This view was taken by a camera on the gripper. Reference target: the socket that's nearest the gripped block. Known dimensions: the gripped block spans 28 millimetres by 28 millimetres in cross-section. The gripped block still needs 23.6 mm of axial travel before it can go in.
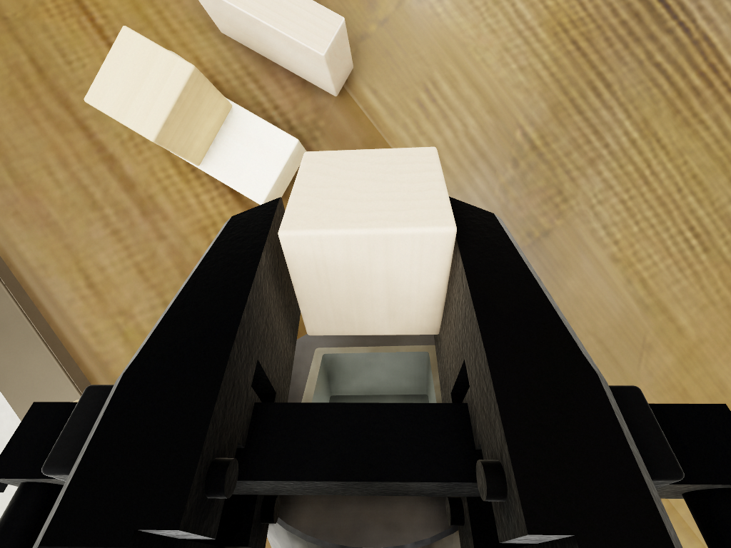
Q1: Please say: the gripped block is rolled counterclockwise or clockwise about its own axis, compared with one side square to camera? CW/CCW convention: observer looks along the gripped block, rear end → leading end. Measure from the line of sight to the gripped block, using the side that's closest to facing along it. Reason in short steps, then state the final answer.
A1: Across its leading end, its midline runs from [315, 288] to [433, 286]
Square to the camera, that would run from [315, 290] to [432, 284]
So it's rolled about 3° clockwise
Final answer: Clockwise

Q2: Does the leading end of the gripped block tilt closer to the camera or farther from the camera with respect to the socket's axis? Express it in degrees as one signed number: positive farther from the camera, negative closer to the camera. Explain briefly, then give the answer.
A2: If it were straight, the gripped block would be seen about 59° from end-on
It's seen about 43° from end-on
Its rear end leans 59 - 43 = 16° closer to the camera, so its leading end points farther from the camera
Final answer: 16

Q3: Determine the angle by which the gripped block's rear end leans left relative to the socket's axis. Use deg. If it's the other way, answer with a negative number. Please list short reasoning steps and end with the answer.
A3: Leading end at [373, 287]
20 mm back along its center line: [369, 218]
If it were straight, that would be at [367, 206]
The difference has a component of 0.9 px right
At about 4.9 px/mm, that's 0.9 / 4.9 = 0.2 mm
Its rear end leans asin(0.2 / 20) = 1° that way, so its leading end points left
Final answer: -1

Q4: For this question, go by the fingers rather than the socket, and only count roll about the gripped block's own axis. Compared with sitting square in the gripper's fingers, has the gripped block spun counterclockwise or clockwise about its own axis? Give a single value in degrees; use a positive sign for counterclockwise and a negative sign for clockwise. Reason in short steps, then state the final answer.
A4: Across its leading end, its midline runs from [315, 288] to [433, 286]
Square in the fingers, that would run from [315, 289] to [433, 285]
So it's rolled about 1° clockwise
Final answer: -1

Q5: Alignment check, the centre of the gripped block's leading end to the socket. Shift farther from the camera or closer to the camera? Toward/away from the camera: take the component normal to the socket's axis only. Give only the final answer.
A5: Closer

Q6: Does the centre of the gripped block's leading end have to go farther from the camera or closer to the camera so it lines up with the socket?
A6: Closer

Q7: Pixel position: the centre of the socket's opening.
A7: [373, 394]

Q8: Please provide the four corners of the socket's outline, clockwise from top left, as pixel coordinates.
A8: [322, 353], [428, 351], [443, 450], [300, 450]

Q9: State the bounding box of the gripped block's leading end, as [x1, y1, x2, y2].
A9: [306, 247, 440, 337]

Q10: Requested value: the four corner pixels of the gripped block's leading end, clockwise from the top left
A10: [322, 249], [427, 247], [440, 336], [306, 337]

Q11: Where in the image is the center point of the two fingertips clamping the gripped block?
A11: [371, 248]

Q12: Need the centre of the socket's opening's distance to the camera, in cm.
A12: 9.0 cm

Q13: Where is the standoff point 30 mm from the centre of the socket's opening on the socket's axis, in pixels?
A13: [363, 289]

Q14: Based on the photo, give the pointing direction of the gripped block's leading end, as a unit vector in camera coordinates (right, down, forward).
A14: [0.05, 0.71, 0.71]

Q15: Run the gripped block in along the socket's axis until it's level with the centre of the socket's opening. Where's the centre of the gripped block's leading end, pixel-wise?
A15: [379, 361]

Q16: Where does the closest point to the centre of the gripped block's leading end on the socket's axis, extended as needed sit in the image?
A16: [366, 315]
